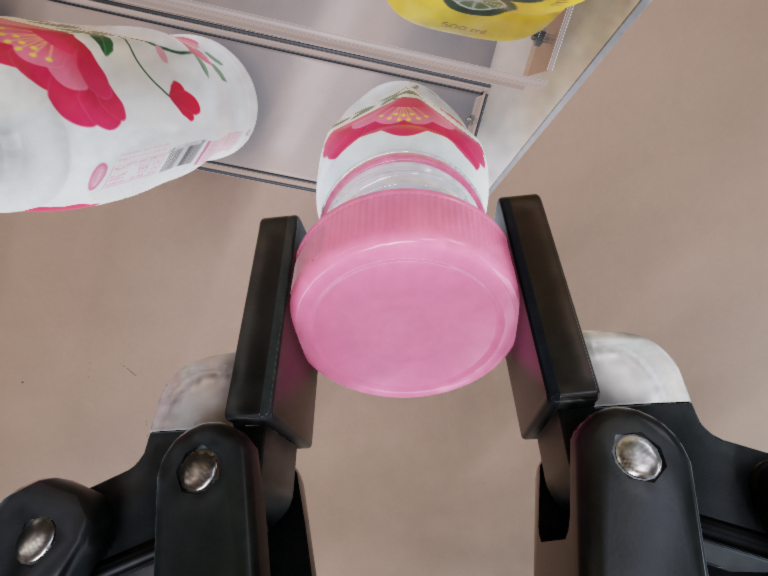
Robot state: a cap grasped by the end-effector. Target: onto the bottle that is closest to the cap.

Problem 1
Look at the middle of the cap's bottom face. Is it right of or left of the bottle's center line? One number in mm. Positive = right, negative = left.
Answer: -0.1

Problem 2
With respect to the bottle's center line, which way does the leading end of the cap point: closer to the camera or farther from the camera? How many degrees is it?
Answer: Closer, 15.1 deg

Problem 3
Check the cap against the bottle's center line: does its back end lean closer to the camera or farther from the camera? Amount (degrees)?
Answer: Farther, 15.1 deg

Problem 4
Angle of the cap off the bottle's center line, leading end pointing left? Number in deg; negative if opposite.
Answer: 0.5
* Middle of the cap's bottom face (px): [403, 286]
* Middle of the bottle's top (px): [403, 262]
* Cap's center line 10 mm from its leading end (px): [404, 325]
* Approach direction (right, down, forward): [0.03, -0.45, 0.89]
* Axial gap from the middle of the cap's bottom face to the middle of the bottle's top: 12.6 mm
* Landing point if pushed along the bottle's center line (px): [402, 260]
